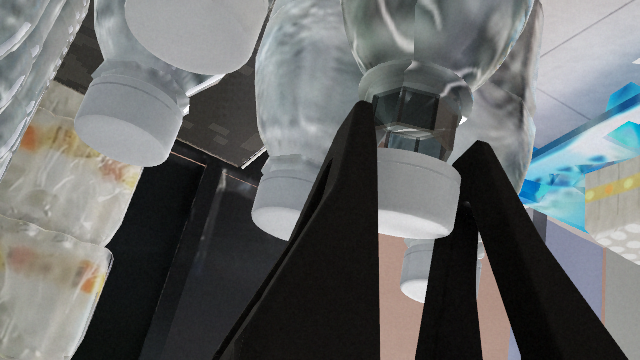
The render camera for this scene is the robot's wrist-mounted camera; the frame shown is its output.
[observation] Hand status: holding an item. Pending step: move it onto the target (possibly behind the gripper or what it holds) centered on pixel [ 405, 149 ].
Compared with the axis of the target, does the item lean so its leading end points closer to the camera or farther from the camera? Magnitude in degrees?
Closer, 12°

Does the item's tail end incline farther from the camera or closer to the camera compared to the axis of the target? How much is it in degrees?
Farther, 12°

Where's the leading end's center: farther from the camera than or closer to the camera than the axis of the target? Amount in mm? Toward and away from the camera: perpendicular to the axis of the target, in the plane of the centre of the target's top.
Closer, 2 mm
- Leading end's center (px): [402, 168]
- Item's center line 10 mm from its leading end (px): [395, 207]
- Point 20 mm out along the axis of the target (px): [392, 220]
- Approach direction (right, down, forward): [0.22, -0.86, 0.46]
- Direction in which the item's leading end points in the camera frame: [0.20, -0.94, 0.26]
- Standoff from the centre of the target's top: 7 mm
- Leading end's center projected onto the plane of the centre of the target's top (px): [406, 145]
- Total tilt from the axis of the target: 12°
